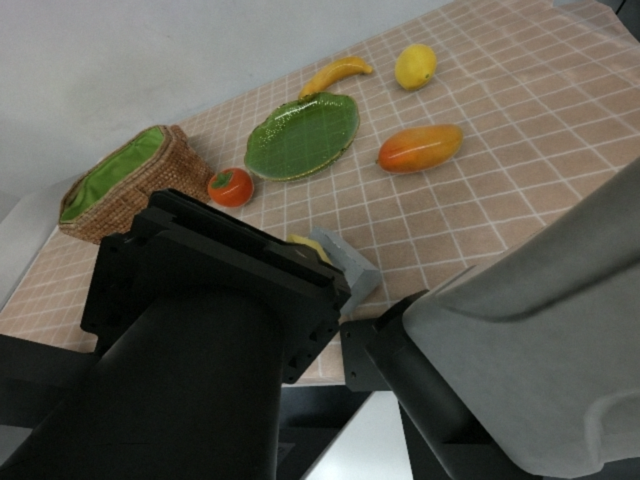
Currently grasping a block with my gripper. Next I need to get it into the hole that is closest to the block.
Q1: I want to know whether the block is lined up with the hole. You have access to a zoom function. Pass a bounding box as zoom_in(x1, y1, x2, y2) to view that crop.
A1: zoom_in(270, 220, 390, 340)
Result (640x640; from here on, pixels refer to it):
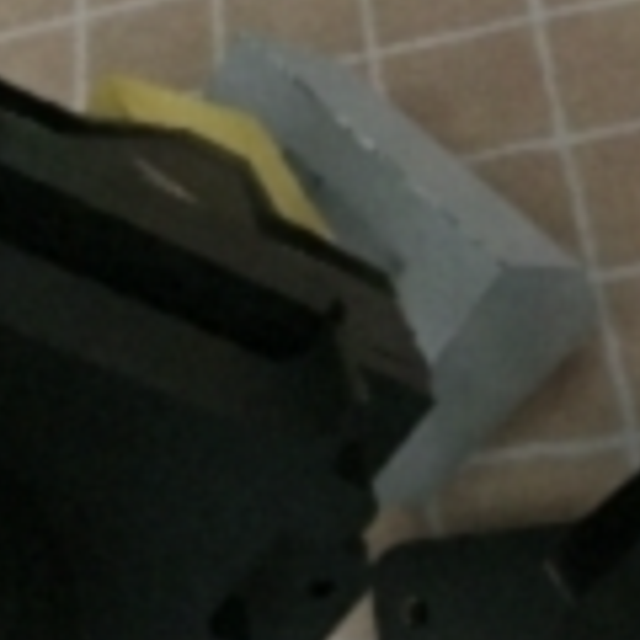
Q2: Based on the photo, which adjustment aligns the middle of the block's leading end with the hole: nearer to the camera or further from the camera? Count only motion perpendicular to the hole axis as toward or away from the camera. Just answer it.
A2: Further
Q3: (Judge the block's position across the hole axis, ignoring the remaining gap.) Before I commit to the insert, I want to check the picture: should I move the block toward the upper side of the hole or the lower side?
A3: Move it toward the lower side in the picture.
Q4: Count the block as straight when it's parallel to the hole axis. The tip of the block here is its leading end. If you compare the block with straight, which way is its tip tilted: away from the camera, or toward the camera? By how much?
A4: Toward the camera, 11.0 degrees
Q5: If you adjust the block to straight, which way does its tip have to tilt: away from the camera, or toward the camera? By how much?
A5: Away from the camera, 11.0 degrees
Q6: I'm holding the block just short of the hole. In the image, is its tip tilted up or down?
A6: Down
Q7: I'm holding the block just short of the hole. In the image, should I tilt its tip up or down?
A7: Up
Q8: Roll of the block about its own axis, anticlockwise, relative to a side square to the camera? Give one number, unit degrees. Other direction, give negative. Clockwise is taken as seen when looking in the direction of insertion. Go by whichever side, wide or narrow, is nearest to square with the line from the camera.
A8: -31.3
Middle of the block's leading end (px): (240, 246)
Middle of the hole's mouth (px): (295, 276)
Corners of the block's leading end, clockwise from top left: (256, 116), (338, 237), (223, 387), (159, 253)
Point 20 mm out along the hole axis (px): (234, 274)
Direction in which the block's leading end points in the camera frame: [0.74, 0.29, 0.61]
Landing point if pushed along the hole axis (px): (335, 251)
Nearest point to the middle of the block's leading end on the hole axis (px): (198, 273)
